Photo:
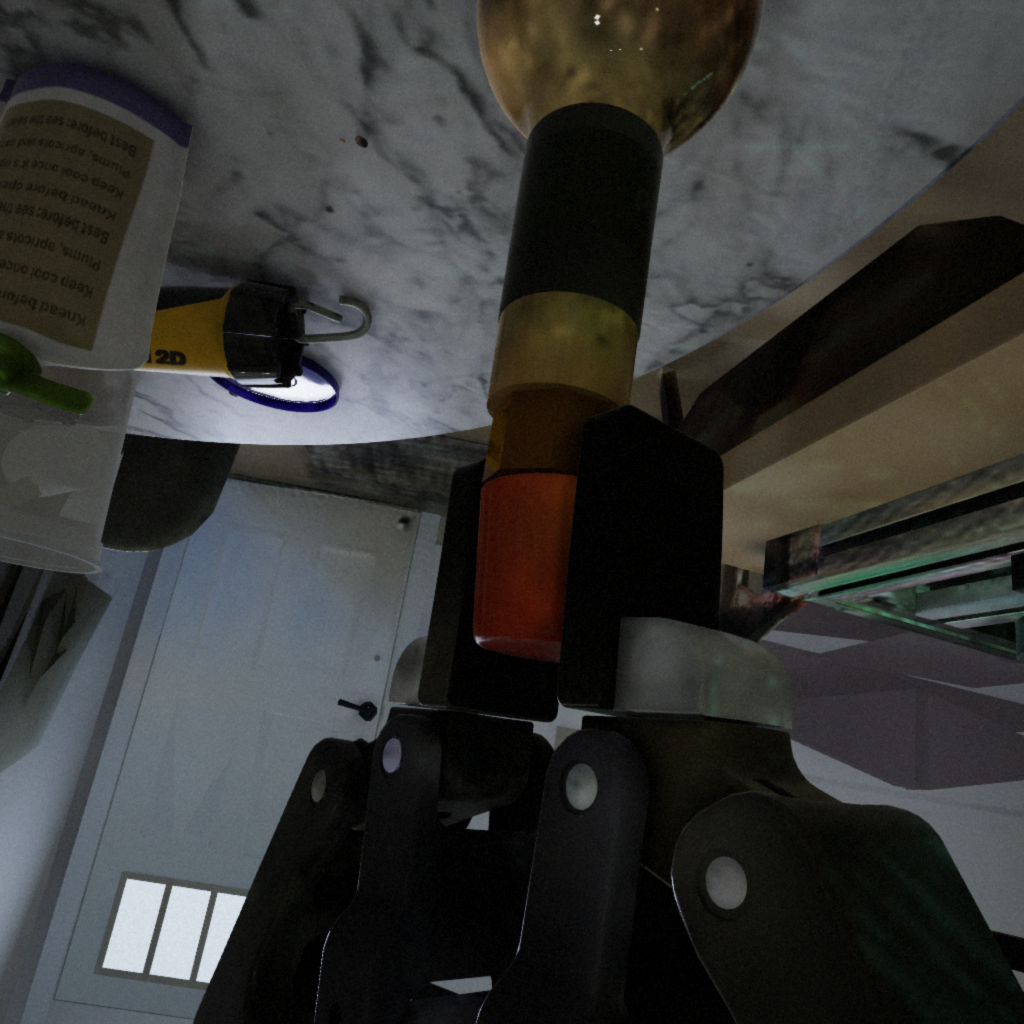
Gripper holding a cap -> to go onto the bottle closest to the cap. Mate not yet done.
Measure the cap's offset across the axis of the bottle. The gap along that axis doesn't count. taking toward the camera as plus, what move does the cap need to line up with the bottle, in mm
+1 mm
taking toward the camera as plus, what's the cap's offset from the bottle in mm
-1 mm
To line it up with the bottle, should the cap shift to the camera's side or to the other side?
the camera's side
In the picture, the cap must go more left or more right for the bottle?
More left
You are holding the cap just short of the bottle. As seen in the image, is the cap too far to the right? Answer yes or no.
Yes
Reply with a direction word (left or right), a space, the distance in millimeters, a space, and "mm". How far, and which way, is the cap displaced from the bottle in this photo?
right 2 mm
